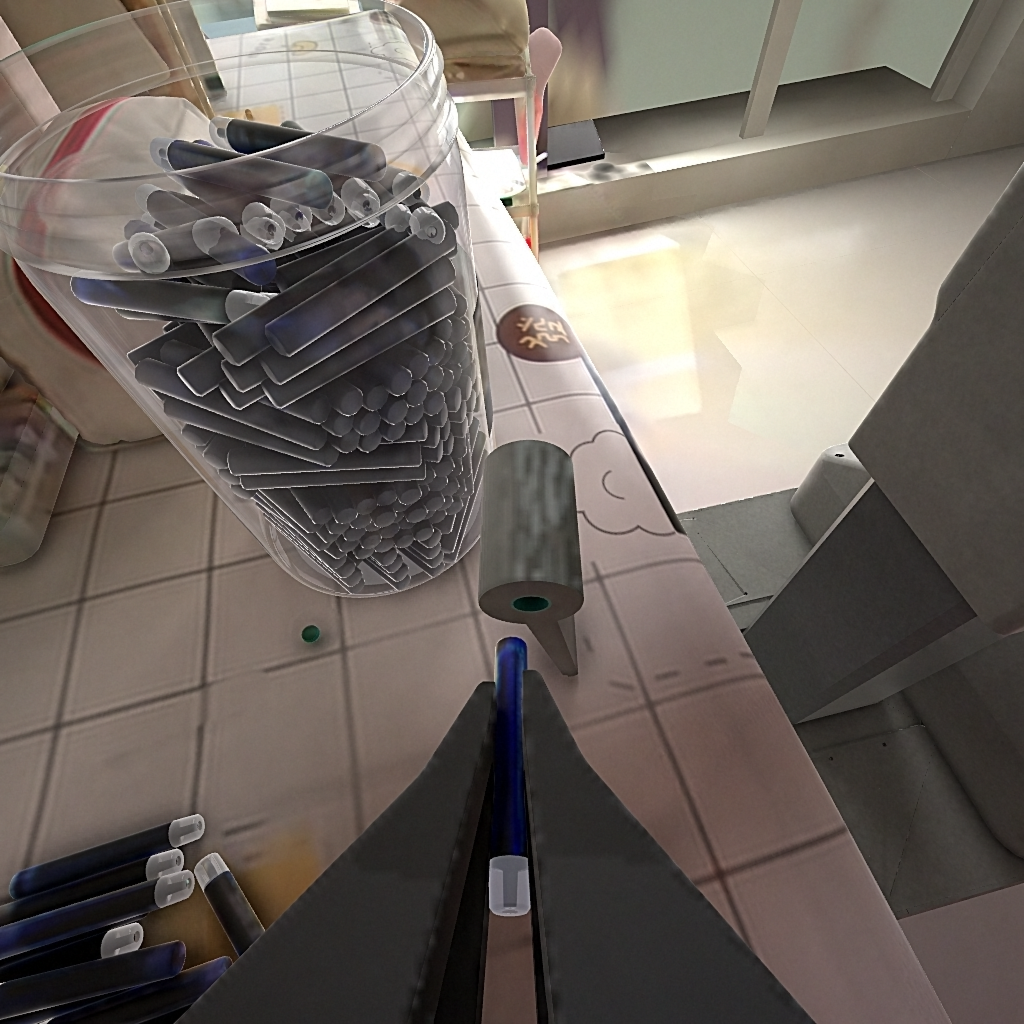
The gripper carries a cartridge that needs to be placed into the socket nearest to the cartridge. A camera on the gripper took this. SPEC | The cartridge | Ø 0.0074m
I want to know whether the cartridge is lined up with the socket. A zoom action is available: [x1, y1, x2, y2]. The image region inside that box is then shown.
[380, 530, 670, 820]
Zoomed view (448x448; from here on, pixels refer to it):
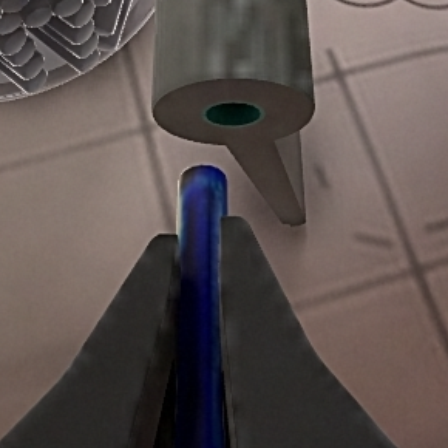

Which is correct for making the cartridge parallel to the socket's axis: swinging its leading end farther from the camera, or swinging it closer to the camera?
closer

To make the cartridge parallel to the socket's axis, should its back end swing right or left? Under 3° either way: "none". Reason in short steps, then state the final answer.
Leading end at [202, 176]
30 mm back along its center line: [202, 382]
If it were straight, that would be at [202, 399]
The difference has a component of 0.7 px right
At about 7.87 px/mm, that's 0.7 / 7.87 = 0.1 mm
Its back end leans asin(0.1 / 30) = 0° that way
Answer: none

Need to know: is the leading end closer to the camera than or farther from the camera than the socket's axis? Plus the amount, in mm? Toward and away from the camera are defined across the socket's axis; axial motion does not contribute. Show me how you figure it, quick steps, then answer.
Leading end at [202, 176], socket at [233, 114]
Gap along the axis ≈ 11.7 mm
Pushed straight in, it lands at [202, 105]
Its miss has a component of 9.2 px closer to the camera
Scale that way ≈ 2.62 px/mm
Offset = 9.2 / 2.62 = 3.5 mm
Answer: 3.5 mm closer

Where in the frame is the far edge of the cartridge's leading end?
[203, 191]

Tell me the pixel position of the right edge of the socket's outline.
[261, 114]

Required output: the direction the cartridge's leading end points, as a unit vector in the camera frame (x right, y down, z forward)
[0.00, -0.66, 0.75]

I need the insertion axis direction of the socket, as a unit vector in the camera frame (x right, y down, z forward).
[0.00, -0.83, 0.56]
